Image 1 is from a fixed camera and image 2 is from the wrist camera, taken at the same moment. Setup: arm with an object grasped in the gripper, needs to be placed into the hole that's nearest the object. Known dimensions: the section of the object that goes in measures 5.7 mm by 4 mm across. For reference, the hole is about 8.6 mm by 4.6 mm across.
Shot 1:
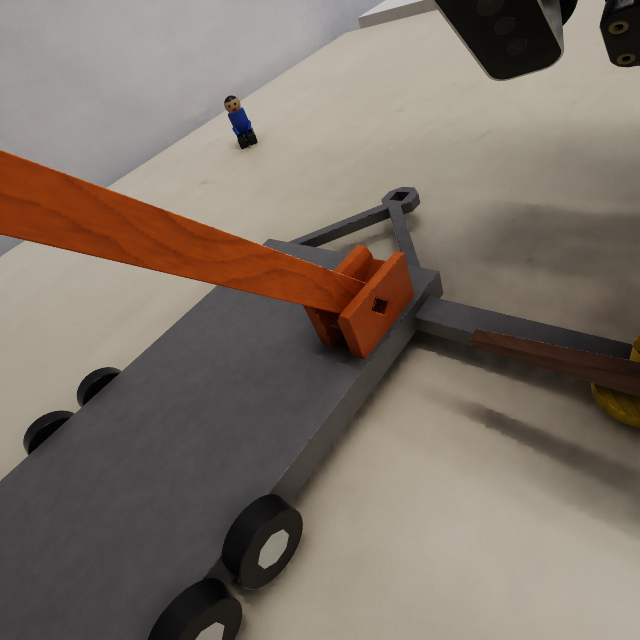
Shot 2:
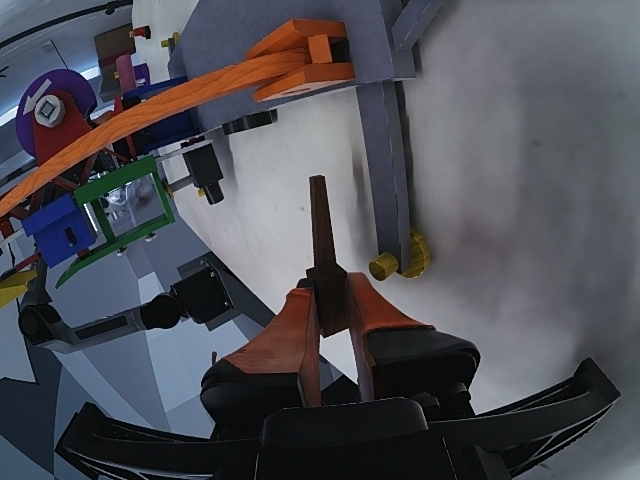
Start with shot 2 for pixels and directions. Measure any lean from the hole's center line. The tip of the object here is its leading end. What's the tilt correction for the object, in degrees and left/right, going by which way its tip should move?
6.7° left
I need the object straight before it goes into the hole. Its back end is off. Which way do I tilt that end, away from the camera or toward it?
Away from the camera.
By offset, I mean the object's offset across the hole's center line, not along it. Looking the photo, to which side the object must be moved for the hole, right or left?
Left
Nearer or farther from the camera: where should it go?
nearer
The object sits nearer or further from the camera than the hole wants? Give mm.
Further, 1.6 mm.
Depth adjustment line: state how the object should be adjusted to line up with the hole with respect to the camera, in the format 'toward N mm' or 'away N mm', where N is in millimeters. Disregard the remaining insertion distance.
toward 1.6 mm
